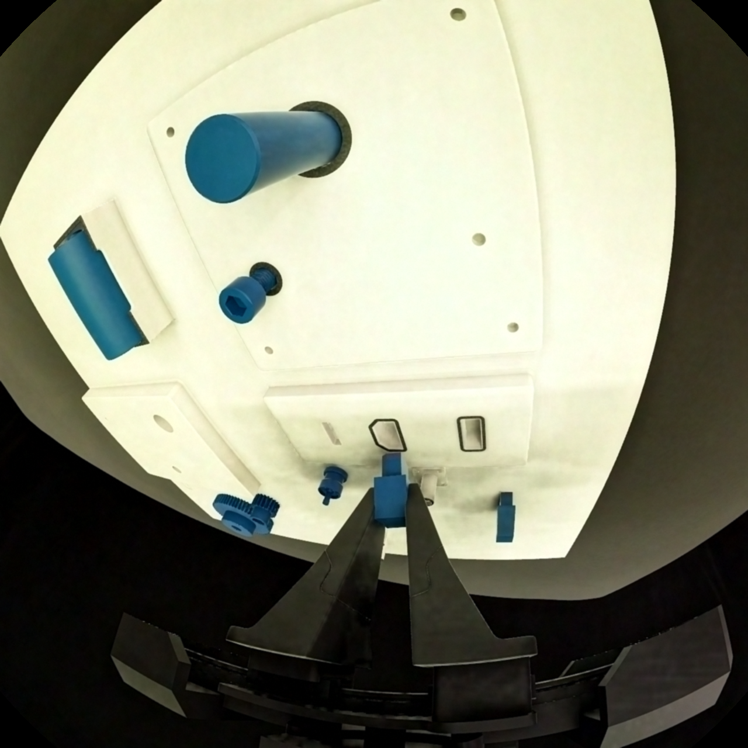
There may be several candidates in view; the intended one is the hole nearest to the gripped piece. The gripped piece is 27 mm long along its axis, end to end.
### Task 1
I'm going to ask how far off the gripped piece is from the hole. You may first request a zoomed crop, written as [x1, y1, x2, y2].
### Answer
[320, 400, 480, 560]
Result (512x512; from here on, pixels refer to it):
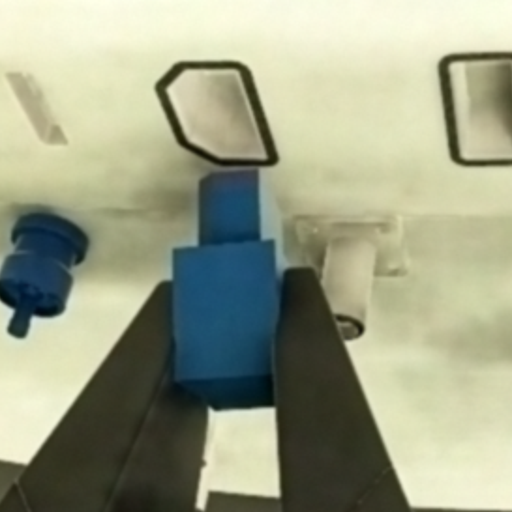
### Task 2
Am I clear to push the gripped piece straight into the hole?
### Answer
Not yet. Swing the gripped piece's back end 13.8 deg left and 10.6 deg toward the camera, pivoting on its leading end. Shift the gripped piece 5.7 mm left and 1.0 mm away from the camera. Then slide it straight in.
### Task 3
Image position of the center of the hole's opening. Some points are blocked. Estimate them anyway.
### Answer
x=215, y=116
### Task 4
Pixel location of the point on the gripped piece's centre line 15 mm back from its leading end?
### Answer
x=242, y=304
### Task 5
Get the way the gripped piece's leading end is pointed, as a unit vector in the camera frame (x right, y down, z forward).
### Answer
[0.00, -0.80, 0.60]
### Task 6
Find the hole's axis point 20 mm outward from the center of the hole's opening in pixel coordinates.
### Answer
x=183, y=237
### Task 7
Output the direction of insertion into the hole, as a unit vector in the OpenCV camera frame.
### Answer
[0.23, -0.65, 0.73]
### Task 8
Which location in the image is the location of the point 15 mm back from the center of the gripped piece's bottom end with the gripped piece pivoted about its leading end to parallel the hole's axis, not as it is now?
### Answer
x=216, y=293
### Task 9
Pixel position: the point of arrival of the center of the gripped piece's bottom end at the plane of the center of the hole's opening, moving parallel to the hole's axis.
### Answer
x=257, y=122
